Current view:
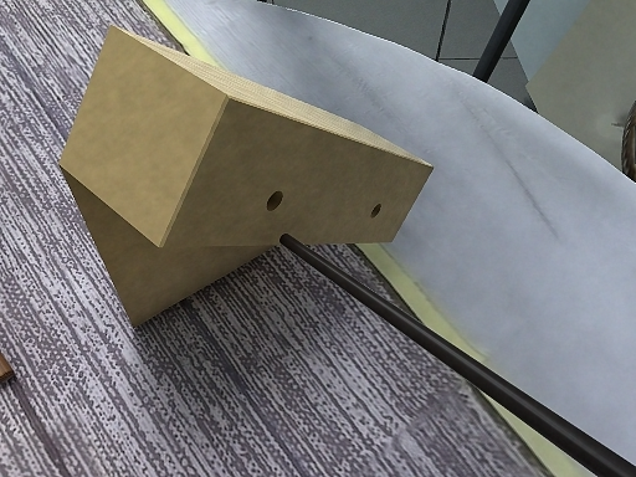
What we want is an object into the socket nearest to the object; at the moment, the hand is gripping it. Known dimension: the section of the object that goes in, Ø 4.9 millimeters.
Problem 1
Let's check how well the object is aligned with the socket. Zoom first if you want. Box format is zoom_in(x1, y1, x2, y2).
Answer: zoom_in(240, 140, 390, 290)
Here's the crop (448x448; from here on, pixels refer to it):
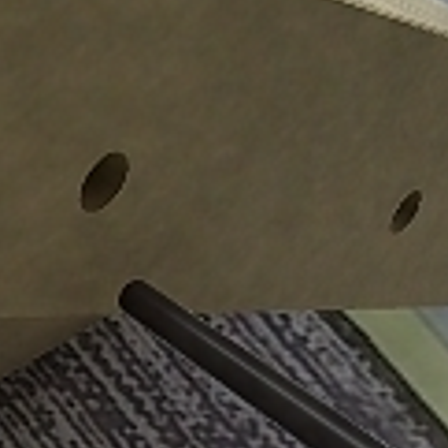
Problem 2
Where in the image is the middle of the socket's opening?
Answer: [104, 182]
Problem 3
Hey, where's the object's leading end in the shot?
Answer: [127, 292]
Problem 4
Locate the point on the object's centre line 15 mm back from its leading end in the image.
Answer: [241, 372]
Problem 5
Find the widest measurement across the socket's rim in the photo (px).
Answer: 69
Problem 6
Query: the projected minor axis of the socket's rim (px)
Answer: 35
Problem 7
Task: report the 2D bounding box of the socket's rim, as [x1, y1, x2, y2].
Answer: [79, 151, 128, 212]
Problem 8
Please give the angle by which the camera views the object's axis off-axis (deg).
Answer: 63
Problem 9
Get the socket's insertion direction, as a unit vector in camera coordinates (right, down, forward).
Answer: [-0.75, -0.52, 0.42]
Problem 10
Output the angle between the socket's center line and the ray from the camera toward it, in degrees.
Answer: 60
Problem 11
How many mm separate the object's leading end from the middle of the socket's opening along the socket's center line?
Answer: 4 mm
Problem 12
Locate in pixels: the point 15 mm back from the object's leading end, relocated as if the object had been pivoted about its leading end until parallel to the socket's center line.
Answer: [240, 373]
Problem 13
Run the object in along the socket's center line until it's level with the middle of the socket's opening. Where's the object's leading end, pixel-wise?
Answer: [95, 268]
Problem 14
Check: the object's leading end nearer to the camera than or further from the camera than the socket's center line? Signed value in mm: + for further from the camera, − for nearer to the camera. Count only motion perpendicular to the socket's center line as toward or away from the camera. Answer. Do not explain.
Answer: 8
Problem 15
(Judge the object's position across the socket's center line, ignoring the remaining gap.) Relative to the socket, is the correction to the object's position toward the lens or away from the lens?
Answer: Toward the lens
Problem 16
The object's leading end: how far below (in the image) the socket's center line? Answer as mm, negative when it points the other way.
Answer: 7
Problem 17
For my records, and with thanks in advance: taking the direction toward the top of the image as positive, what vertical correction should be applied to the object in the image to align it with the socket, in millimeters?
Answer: +7 mm
